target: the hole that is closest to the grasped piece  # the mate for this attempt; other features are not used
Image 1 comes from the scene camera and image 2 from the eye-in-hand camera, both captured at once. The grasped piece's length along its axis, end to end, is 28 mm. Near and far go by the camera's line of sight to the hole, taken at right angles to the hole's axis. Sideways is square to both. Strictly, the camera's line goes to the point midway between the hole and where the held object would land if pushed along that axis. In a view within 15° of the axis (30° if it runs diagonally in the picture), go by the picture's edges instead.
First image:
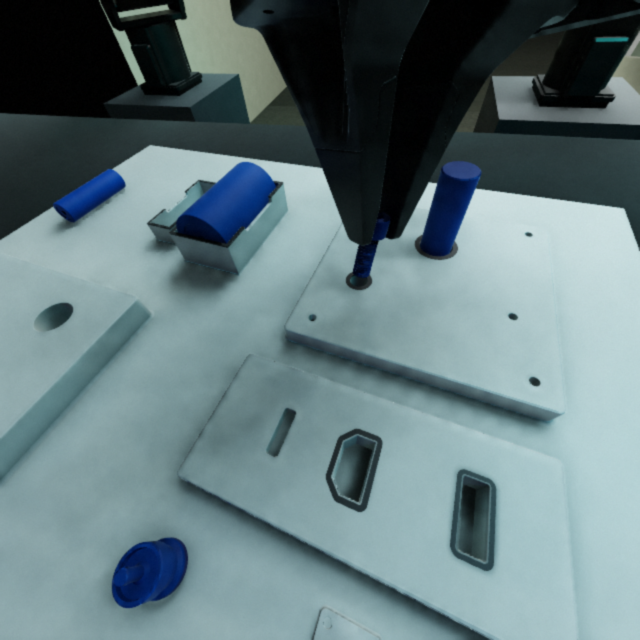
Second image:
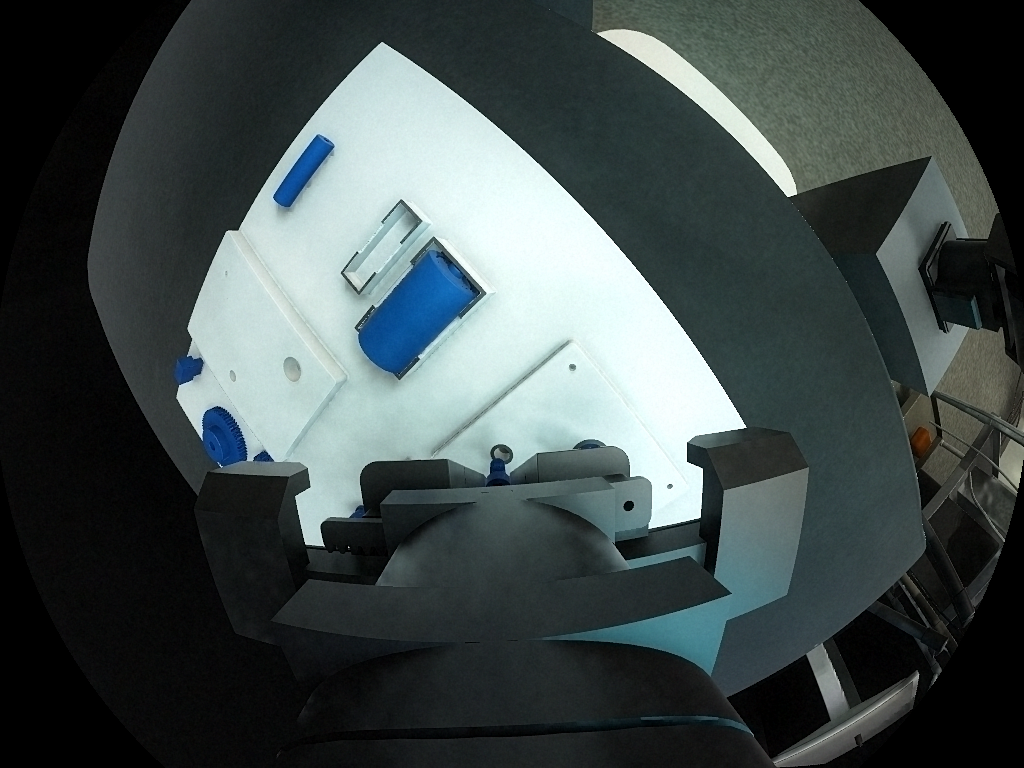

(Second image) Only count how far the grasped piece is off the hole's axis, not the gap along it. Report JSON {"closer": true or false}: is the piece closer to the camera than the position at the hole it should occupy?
{"closer": false}

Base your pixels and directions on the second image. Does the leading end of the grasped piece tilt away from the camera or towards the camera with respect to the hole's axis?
away

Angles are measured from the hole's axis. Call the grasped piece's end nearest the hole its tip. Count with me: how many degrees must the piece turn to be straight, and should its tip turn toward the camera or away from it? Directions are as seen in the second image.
9 degrees, toward the camera.

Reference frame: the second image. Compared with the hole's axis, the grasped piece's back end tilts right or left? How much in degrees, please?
10° right

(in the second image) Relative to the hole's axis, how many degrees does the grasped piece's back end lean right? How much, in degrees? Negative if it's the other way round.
+10

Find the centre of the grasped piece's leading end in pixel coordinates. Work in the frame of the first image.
(360, 273)

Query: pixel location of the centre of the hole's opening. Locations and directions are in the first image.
(358, 280)

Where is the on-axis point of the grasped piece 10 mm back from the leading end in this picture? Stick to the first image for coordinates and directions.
(365, 255)

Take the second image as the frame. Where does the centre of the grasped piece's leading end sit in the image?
(497, 464)

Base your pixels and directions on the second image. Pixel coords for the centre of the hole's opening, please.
(501, 454)

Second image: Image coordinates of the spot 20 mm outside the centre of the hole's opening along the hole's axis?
(493, 472)

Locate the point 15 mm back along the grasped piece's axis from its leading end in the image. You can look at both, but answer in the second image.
(498, 477)

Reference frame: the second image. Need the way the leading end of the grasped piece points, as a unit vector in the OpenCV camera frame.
[-0.05, -0.21, 0.98]

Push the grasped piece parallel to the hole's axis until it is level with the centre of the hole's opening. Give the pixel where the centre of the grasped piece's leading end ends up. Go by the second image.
(500, 458)

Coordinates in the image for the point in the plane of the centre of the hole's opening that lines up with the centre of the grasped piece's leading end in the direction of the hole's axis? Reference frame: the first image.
(360, 284)

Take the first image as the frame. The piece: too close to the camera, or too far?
Too close
